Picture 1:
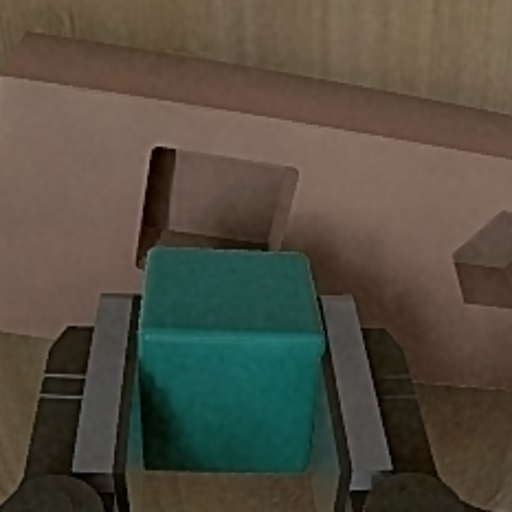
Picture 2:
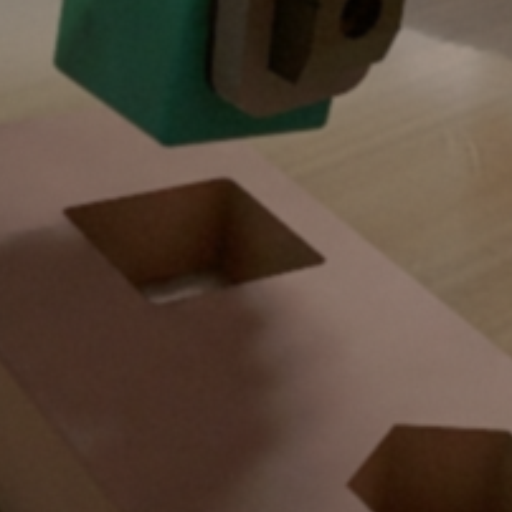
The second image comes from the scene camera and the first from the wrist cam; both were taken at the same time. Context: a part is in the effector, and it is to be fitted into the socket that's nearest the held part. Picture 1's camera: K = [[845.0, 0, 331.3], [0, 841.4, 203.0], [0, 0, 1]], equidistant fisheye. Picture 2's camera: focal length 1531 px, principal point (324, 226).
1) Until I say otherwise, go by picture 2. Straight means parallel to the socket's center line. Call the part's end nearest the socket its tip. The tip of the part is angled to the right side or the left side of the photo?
It is angled to the left side.
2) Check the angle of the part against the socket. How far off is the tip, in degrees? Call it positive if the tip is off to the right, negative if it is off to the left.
-6°
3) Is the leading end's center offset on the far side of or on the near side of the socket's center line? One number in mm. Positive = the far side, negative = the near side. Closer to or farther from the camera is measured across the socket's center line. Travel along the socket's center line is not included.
-4.4
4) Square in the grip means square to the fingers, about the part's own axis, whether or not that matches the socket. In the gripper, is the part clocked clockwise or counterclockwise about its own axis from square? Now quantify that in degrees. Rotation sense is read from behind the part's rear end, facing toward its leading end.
2° clockwise
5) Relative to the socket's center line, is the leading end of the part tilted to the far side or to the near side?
Near side
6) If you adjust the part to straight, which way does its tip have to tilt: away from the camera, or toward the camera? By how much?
Away from the camera, 4 degrees
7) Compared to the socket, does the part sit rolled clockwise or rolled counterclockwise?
Counterclockwise
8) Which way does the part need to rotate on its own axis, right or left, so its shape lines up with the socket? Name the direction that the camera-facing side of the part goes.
Left
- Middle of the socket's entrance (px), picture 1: (214, 220)
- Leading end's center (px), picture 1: (224, 315)
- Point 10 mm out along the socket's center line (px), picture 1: (213, 251)
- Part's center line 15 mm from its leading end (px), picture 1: (226, 367)
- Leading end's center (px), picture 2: (189, 100)
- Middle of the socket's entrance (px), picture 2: (193, 235)
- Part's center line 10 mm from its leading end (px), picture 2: (202, 28)
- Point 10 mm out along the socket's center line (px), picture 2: (198, 172)
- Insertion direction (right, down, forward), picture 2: [-0.12, 0.87, 0.48]
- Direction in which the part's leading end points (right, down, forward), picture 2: [-0.21, 0.88, 0.42]
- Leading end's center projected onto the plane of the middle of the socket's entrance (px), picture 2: (176, 250)
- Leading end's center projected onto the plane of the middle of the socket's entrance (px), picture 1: (224, 240)
